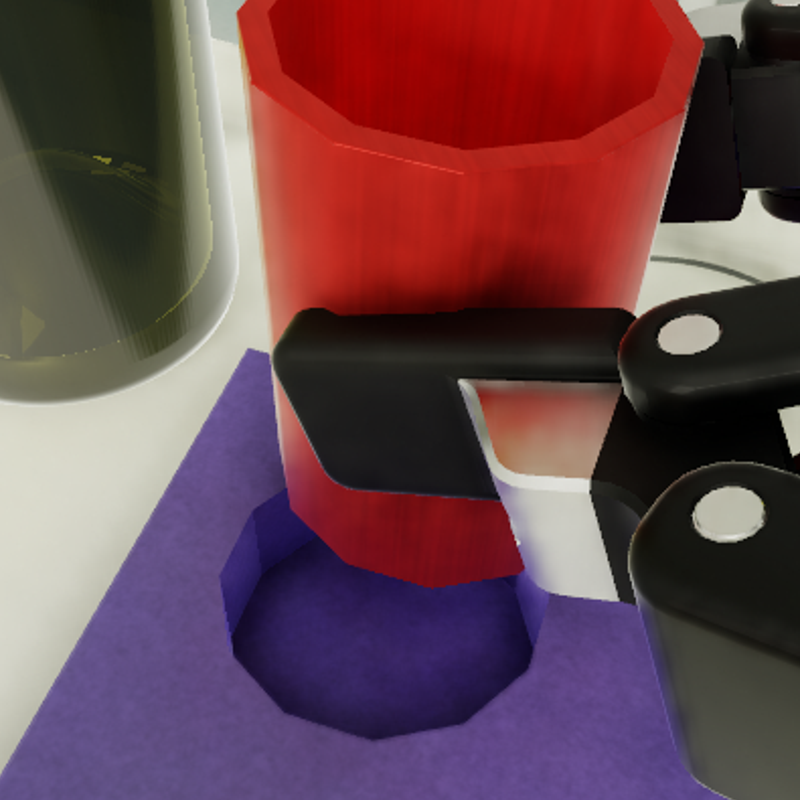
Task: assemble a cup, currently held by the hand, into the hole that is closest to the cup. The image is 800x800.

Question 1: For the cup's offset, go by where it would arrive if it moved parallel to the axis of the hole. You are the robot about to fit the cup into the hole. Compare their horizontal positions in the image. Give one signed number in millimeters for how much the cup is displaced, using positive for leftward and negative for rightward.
-6.6 mm
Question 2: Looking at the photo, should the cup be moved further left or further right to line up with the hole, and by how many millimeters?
Further left, 6.6 mm
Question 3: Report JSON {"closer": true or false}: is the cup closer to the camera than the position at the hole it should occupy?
{"closer": false}
